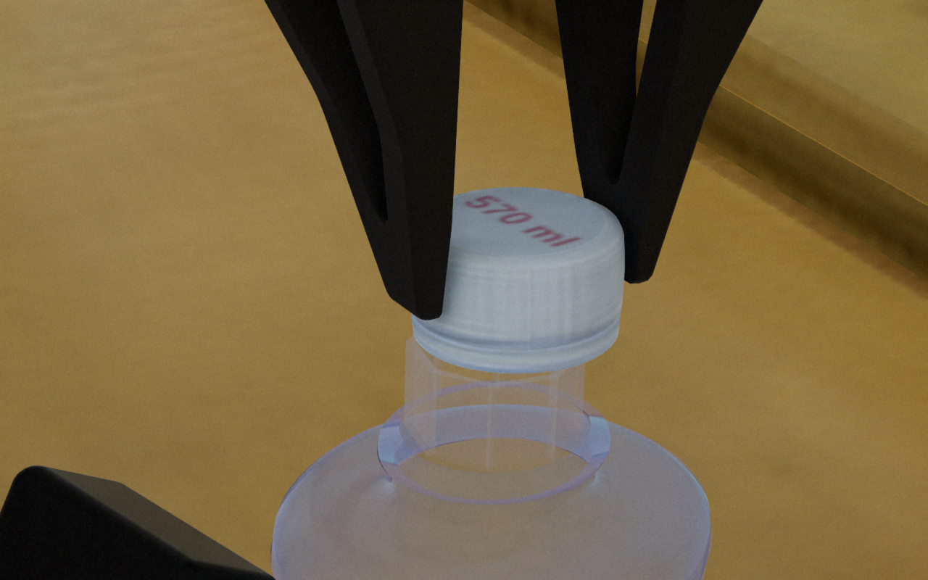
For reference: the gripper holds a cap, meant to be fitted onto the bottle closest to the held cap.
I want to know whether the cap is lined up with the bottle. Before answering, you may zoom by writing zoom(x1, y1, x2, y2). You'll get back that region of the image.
zoom(340, 120, 780, 560)
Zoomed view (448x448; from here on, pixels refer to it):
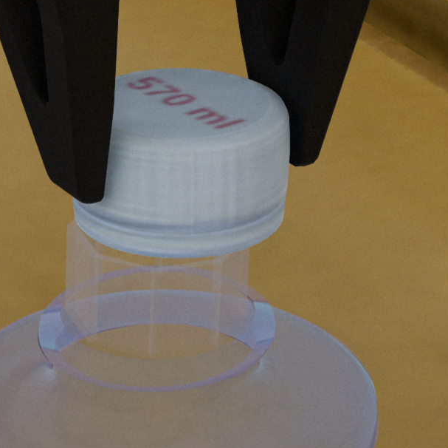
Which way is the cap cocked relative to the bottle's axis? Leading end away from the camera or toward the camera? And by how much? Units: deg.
toward, 4°
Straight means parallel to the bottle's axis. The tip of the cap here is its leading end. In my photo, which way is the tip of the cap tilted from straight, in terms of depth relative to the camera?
Toward the camera
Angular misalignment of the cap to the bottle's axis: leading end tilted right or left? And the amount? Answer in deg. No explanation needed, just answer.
right, 1°
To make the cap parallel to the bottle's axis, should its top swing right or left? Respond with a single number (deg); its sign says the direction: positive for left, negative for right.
-1
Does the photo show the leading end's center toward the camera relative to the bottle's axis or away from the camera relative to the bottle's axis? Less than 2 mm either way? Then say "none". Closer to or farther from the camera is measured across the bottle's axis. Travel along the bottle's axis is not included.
none
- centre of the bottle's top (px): (158, 228)
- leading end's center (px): (178, 216)
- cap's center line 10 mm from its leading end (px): (179, 155)
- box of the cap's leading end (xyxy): [73, 175, 284, 259]
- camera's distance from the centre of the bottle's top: 57.8 cm
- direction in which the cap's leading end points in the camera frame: [0.00, 0.92, 0.39]
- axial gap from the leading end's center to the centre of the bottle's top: 1.9 mm
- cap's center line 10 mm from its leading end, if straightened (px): (180, 157)
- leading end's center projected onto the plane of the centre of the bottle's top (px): (178, 227)
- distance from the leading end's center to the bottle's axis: 3.0 mm
